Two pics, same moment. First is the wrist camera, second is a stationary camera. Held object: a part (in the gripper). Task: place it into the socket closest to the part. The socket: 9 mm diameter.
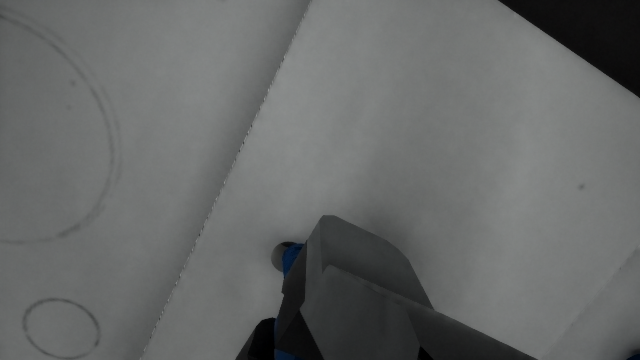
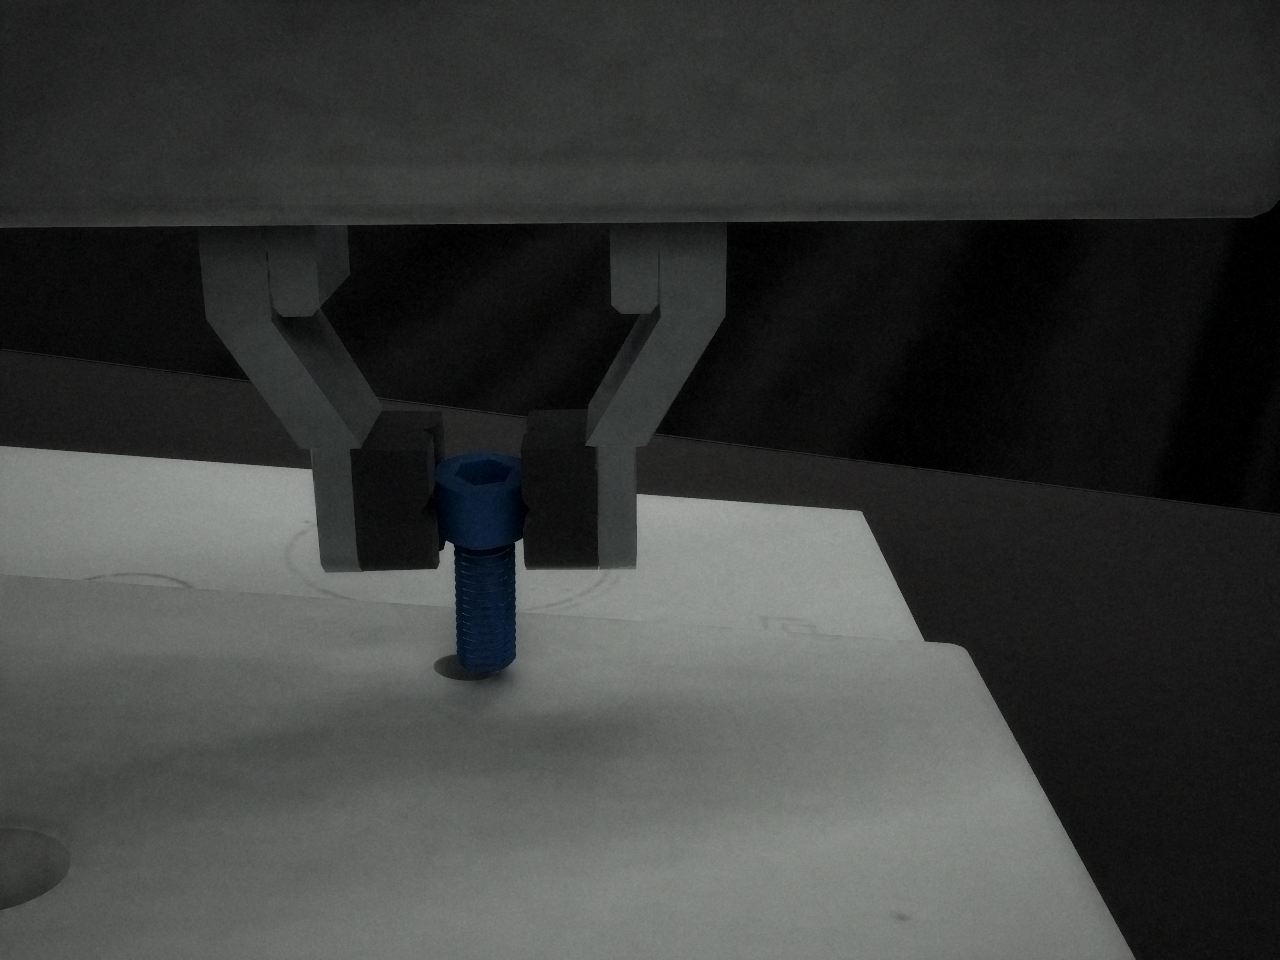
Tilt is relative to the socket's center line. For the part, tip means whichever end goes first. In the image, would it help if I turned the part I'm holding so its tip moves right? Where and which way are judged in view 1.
Yes
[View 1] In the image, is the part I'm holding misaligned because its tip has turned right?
No
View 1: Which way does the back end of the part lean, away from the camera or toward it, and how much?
Away from the camera, 6.8 degrees.
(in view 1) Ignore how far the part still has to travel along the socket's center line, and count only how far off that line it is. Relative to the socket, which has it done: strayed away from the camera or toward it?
toward
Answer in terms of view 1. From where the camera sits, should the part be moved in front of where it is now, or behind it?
behind
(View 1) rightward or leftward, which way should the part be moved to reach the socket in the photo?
leftward
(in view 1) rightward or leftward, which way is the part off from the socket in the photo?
rightward
